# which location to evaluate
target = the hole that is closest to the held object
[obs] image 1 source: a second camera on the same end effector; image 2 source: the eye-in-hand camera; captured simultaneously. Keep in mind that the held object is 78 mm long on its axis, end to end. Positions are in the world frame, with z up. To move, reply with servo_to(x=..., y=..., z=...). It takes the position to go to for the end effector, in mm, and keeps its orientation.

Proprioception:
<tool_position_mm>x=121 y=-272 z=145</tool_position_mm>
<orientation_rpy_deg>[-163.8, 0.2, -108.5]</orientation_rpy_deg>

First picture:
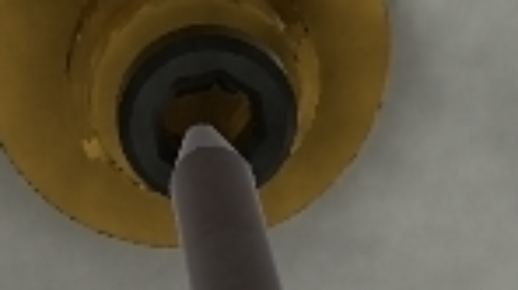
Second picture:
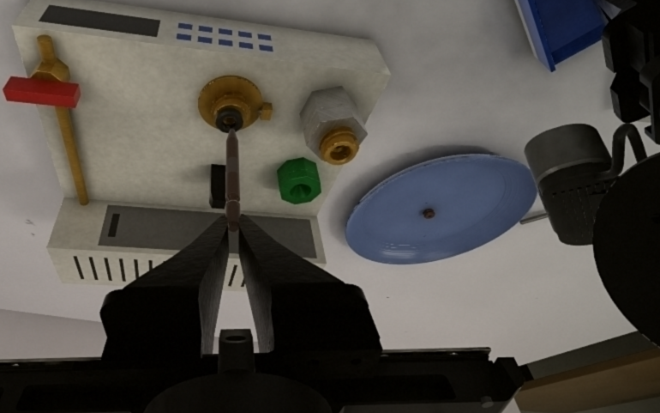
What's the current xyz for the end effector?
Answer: x=121 y=-272 z=145
